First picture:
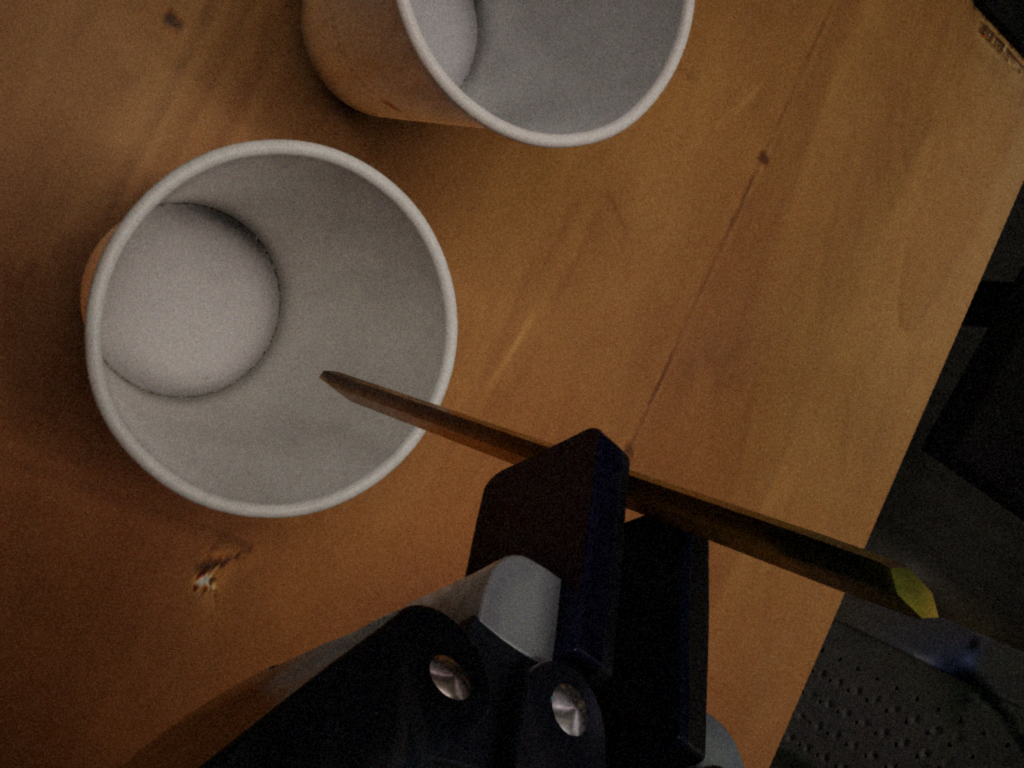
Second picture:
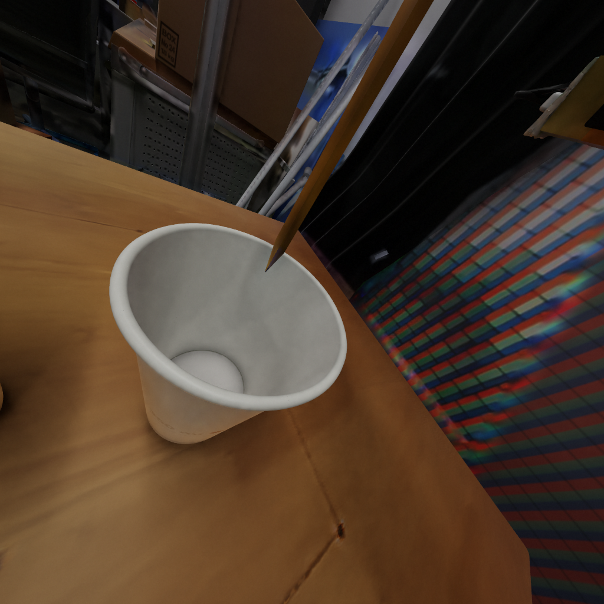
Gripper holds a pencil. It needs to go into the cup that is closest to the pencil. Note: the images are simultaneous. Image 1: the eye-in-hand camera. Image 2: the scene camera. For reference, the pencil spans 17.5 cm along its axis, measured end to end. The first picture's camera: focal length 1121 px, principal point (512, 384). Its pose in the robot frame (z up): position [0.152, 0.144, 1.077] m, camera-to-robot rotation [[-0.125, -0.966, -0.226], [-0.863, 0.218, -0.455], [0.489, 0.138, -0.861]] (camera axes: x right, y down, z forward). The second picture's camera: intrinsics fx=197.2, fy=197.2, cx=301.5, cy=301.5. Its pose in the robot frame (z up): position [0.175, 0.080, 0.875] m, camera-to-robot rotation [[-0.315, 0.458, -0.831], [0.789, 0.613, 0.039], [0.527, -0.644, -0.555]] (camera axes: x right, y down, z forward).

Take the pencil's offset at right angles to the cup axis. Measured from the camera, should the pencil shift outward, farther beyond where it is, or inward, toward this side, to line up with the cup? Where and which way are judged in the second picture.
Inward

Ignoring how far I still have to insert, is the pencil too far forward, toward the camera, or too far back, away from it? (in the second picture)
It's too far back.

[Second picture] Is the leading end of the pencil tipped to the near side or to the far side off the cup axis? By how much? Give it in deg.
0 degrees

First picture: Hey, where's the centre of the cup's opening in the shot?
(288, 334)

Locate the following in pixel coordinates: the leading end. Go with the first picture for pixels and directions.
(320, 378)

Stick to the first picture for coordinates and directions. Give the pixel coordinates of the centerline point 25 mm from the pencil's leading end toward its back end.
(360, 392)

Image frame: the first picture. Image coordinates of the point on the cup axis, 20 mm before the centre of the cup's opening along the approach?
(317, 343)

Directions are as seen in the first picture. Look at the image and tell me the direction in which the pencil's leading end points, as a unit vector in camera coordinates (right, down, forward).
[-0.50, -0.13, 0.86]

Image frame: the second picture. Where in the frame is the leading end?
(265, 271)

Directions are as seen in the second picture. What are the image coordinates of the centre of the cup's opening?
(261, 291)

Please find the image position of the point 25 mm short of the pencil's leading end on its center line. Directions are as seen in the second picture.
(292, 223)

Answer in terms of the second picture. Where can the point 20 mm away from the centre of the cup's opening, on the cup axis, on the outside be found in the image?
(284, 253)

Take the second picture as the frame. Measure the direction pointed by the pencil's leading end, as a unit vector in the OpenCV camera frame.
[-0.52, 0.65, 0.56]

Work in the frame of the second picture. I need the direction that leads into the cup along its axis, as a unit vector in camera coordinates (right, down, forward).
[-0.53, 0.64, 0.56]

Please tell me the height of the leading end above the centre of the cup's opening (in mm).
1.2 mm

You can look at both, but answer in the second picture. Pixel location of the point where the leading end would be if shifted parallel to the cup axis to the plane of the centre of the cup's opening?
(264, 273)

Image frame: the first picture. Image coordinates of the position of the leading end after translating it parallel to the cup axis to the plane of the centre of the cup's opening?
(318, 377)
